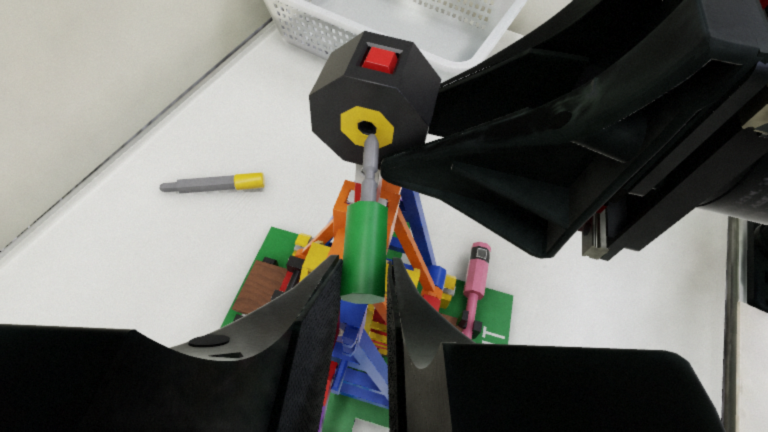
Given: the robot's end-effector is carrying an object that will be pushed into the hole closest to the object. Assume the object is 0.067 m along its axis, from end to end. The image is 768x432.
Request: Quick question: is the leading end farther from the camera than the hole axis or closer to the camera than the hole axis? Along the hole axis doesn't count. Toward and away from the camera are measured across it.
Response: farther
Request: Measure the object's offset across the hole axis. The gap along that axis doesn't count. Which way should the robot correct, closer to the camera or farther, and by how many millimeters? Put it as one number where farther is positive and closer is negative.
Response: -0.9 mm
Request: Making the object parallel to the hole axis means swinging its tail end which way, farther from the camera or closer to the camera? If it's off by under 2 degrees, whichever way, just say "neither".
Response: closer
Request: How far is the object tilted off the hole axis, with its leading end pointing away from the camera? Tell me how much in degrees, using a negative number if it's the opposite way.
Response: -6
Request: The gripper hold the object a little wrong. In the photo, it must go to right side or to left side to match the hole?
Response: Left side
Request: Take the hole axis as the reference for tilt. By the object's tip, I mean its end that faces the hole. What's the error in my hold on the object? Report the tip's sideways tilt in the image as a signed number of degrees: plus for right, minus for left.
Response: -14°
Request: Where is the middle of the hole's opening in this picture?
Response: (366, 128)
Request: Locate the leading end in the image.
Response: (372, 135)
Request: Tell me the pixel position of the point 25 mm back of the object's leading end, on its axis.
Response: (368, 189)
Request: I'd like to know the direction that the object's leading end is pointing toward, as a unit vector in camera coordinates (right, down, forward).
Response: [0.04, -0.91, 0.41]
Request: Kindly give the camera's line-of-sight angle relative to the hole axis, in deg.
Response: 48
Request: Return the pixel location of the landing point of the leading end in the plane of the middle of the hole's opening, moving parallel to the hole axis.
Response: (373, 132)
